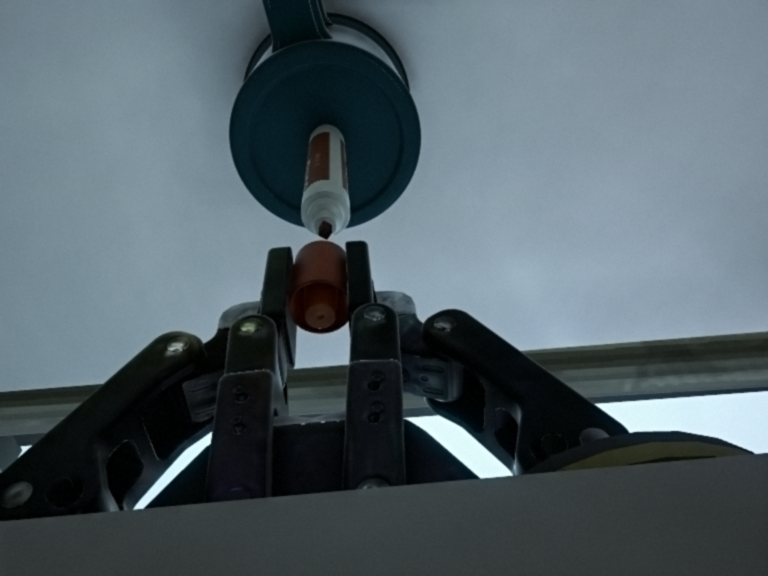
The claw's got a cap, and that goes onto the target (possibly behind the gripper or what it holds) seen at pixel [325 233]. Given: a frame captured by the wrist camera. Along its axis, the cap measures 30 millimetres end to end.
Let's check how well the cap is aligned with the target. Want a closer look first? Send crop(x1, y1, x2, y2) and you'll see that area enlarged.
crop(250, 210, 370, 330)
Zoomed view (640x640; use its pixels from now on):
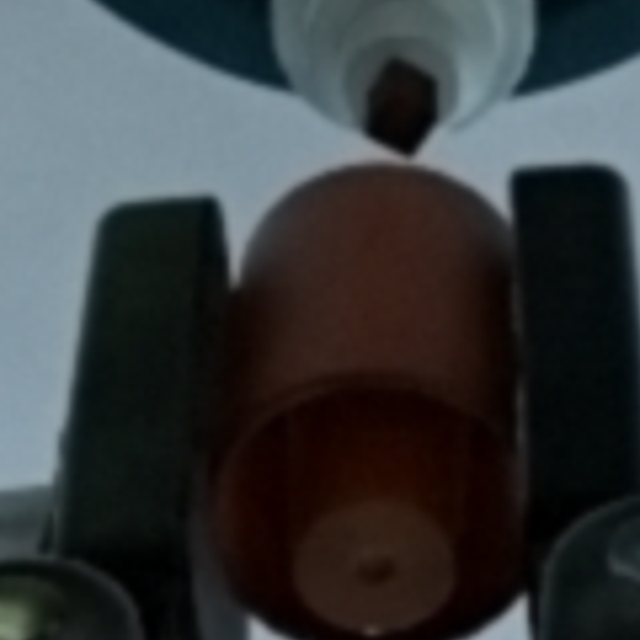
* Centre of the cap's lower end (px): [385, 288]
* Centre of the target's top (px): [401, 127]
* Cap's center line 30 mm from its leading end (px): [373, 564]
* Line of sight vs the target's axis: 24°
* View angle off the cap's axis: 30°
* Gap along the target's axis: 7.1 mm
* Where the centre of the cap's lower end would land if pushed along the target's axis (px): [386, 238]
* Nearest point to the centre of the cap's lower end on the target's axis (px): [400, 175]

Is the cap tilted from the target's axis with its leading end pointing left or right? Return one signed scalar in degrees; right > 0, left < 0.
0

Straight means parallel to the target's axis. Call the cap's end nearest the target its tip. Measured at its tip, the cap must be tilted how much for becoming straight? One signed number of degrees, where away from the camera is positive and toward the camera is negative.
+3°

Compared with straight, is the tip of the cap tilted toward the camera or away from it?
The tip is tilted 3° toward the camera.

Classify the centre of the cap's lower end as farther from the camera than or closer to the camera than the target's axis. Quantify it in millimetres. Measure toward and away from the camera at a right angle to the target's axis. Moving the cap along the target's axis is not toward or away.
Farther, 7.8 mm

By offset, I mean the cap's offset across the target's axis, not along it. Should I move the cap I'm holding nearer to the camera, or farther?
I should move it nearer.
